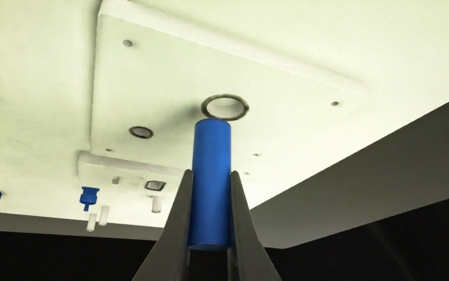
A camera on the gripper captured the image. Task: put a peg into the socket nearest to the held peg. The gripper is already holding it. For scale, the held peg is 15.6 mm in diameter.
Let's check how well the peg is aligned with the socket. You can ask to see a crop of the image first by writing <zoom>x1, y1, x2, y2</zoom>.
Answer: <zoom>80, 60, 290, 270</zoom>
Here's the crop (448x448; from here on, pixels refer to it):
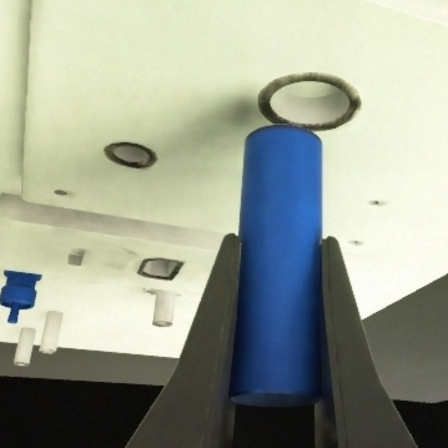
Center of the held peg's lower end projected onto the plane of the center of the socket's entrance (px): [285, 93]
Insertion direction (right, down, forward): [0.01, -0.88, 0.48]
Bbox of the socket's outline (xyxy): [270, 81, 349, 126]
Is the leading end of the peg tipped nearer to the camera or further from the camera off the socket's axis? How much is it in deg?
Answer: 0°
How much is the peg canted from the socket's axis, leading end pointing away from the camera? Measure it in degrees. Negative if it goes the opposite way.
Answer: 0
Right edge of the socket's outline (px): [349, 106]
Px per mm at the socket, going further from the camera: 2.6
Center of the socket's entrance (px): [309, 105]
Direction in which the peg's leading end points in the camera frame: [0.01, -0.88, 0.47]
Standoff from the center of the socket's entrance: 12.3 mm
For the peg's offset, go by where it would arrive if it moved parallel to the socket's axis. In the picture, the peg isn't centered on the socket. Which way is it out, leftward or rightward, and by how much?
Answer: Leftward, 5.3 mm
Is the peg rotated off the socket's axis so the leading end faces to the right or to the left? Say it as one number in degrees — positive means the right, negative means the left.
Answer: 0
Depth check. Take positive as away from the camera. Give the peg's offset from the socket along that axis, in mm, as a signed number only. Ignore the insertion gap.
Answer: -4.2
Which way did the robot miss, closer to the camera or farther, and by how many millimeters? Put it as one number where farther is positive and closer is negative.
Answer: -4.2 mm
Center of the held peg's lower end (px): [283, 143]
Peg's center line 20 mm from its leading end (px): [280, 235]
